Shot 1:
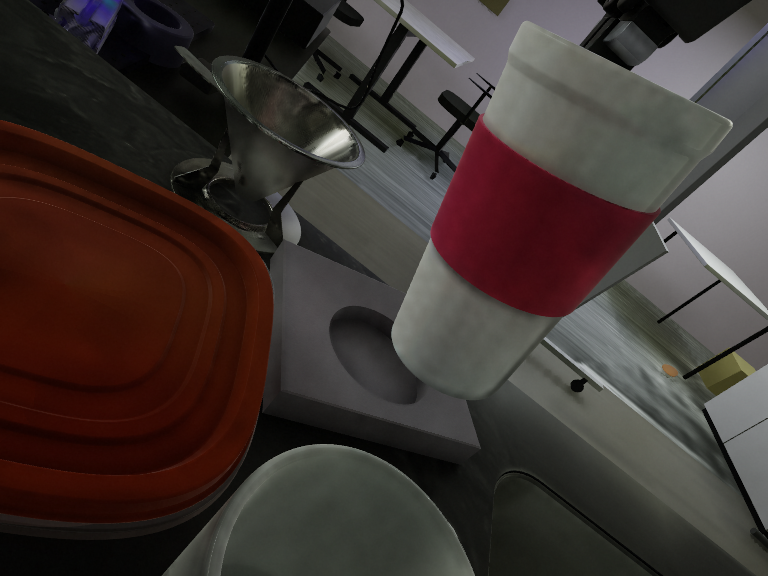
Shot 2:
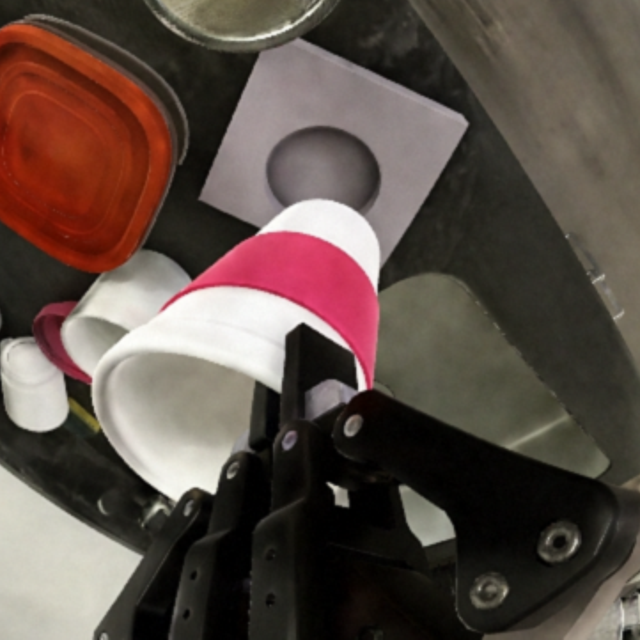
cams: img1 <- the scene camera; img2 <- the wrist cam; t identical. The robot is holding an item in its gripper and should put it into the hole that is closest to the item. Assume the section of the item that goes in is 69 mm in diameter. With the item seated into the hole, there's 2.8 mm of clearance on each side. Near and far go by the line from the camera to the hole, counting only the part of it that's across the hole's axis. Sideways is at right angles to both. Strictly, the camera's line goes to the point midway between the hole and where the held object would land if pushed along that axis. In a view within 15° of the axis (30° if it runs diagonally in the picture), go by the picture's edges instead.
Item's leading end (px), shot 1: [446, 354]
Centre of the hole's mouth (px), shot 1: [381, 352]
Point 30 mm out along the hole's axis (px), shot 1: [410, 321]
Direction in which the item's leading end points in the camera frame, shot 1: [-0.38, 0.77, 0.52]
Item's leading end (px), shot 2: [322, 251]
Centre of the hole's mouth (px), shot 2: [321, 181]
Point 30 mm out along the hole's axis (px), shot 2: [318, 204]
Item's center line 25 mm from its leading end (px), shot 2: [312, 270]
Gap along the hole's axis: 36.7 mm
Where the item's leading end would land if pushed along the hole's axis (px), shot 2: [325, 220]
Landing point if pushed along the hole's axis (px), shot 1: [407, 391]

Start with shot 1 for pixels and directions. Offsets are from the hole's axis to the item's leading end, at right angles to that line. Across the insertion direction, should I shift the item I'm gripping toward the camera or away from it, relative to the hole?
I should shift it away from the camera.

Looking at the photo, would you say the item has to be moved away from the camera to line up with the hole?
Yes

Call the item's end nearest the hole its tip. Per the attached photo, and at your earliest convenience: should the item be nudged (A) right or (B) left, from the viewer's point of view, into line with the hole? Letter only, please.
B

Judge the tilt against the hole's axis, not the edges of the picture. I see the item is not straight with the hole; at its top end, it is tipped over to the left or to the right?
It is tipped to the left.

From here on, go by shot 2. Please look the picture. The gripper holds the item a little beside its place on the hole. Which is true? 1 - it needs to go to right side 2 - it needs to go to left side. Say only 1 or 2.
2
